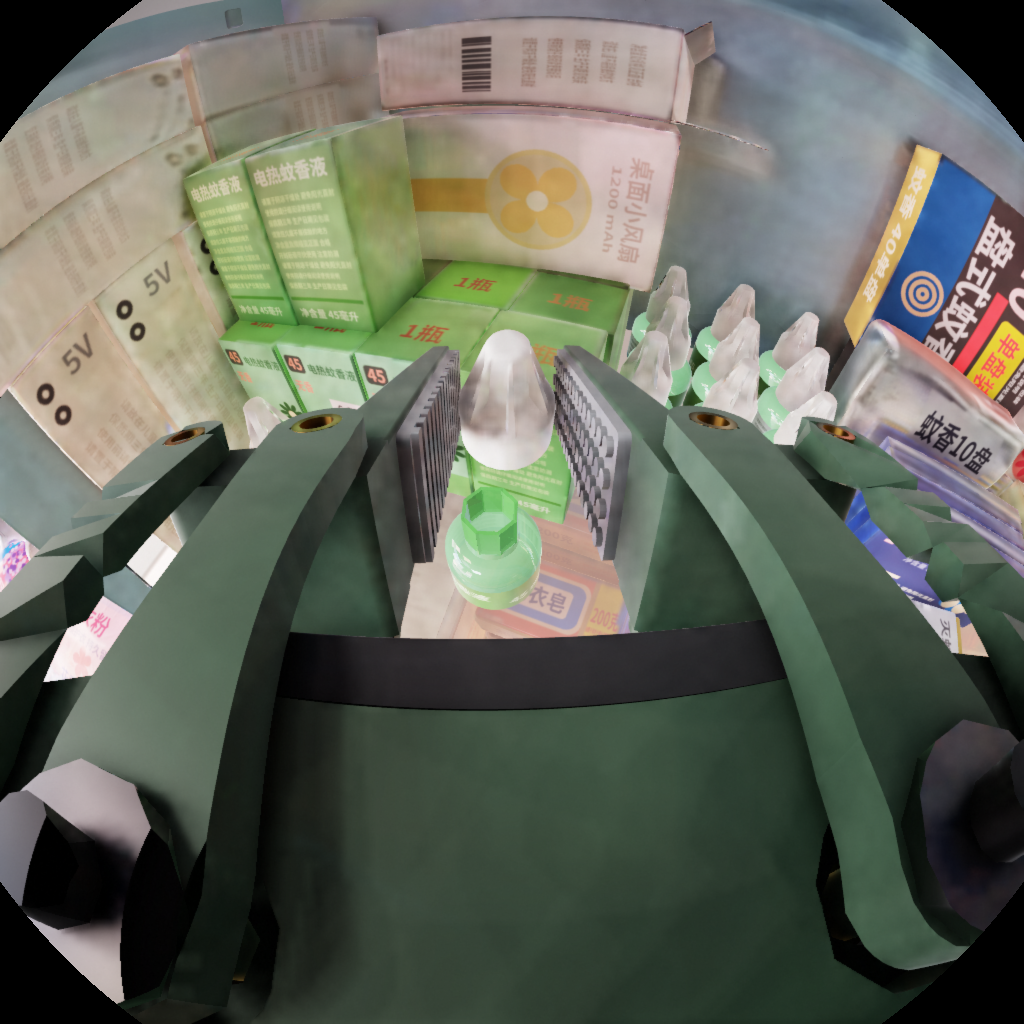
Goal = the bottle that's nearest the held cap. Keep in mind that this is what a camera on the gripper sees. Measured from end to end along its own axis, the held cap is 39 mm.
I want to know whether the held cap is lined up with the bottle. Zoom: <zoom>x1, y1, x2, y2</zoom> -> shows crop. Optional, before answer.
<zoom>290, 220, 630, 560</zoom>
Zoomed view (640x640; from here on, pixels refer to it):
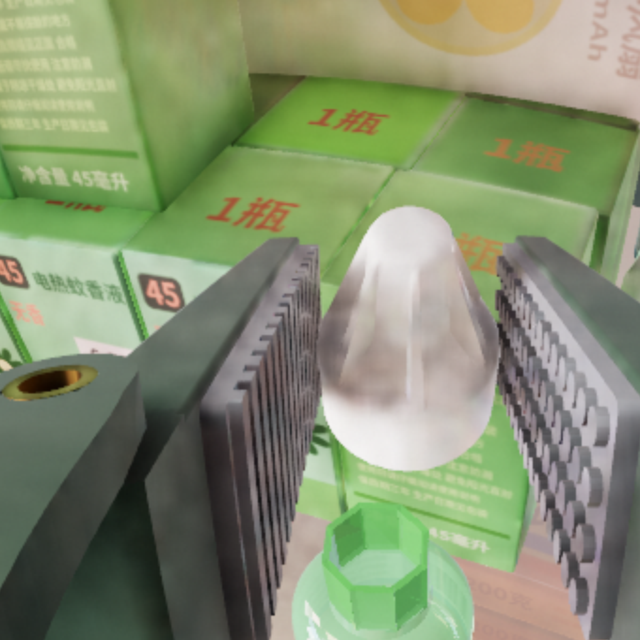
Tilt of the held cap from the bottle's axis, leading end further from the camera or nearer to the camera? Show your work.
Leading end at (407, 394)
30 mm back along its center line: (409, 278)
If it were straight, that would be at (403, 243)
The difference has a component of 31.4 px nearer to the camera
At about 4.71 px/mm, that's 31.4 / 4.71 = 6.7 mm
Its rear end leans asin(6.7 / 30) = 13° that way, so its leading end points further from the camera
=> Further
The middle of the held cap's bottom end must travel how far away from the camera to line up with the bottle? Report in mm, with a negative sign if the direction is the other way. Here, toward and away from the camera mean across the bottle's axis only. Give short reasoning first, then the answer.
Leading end at (407, 394), bottle at (375, 546)
Gap along the axis ≈ 36.5 mm
Pushed straight on, it lands at (411, 521)
Its miss has a component of 22.5 px further from the camera
Scale that way ≈ 4.36 px/mm
Offset = 22.5 / 4.36 = 5.2 mm
=> -5.2
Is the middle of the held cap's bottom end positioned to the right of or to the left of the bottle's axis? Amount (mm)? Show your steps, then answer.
Leading end at (407, 394), bottle at (375, 546)
Gap along the axis ≈ 36.5 mm
Pushed straight on, it lands at (411, 521)
Its miss has a component of 37.2 px to the right
Scale that way ≈ 5.19 px/mm
Offset = 37.2 / 5.19 = 7.2 mm
=> 7.2 mm right
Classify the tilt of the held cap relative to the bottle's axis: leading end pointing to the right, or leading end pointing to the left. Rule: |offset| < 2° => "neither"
neither
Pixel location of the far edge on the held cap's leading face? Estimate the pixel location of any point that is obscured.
(402, 324)
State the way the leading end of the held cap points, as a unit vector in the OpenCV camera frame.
[-0.02, 0.32, 0.95]
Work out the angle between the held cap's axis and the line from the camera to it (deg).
30
